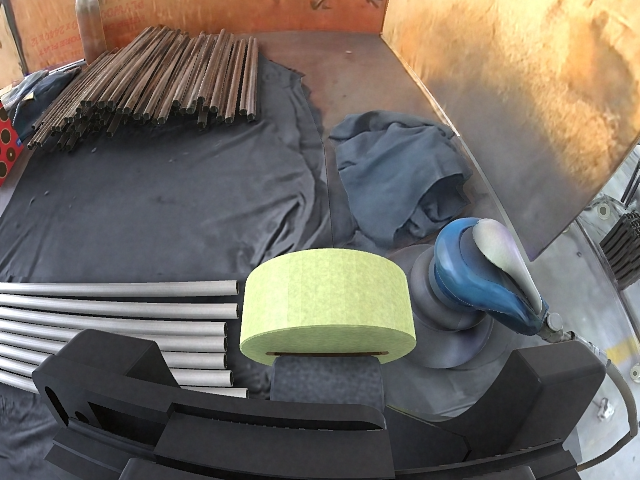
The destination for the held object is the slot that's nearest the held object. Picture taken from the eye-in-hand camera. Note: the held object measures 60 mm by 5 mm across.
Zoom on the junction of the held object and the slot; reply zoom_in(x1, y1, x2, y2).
zoom_in(230, 270, 430, 470)
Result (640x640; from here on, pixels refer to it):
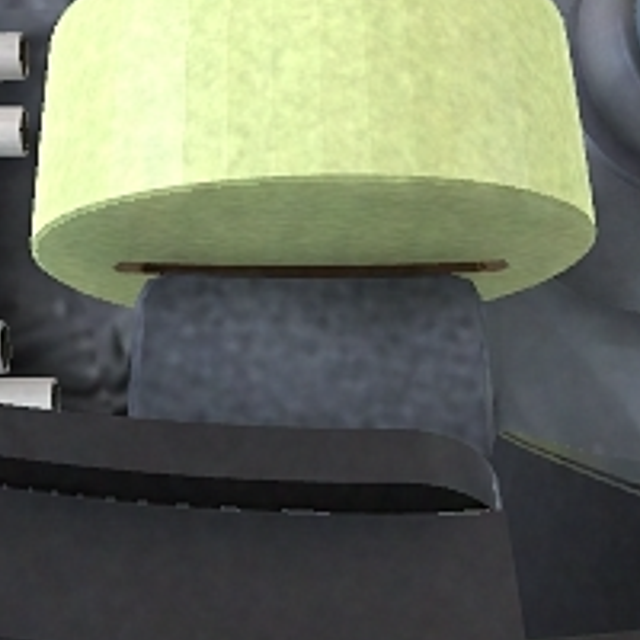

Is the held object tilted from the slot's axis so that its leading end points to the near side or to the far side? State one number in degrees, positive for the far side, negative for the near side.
7

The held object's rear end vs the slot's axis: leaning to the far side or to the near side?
Near side

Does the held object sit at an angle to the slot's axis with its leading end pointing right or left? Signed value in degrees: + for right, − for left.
1

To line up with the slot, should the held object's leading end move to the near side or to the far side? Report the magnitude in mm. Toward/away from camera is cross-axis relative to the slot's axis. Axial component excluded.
Hard to tell from this view: somewhere between 4.0 mm to the near side and 6.0 mm to the far side. I'd look again from closer, or from another side.

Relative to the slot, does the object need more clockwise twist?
Yes.

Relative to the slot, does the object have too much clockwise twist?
No.

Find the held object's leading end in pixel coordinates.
x=310, y=273

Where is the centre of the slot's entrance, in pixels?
x=314, y=270

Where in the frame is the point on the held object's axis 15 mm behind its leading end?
x=311, y=355

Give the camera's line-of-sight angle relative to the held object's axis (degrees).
69

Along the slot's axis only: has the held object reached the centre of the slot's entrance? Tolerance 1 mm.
Yes

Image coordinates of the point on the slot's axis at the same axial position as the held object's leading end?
x=314, y=273

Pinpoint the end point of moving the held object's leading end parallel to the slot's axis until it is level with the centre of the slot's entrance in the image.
x=310, y=271

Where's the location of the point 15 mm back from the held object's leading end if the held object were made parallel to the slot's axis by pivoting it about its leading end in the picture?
x=312, y=357
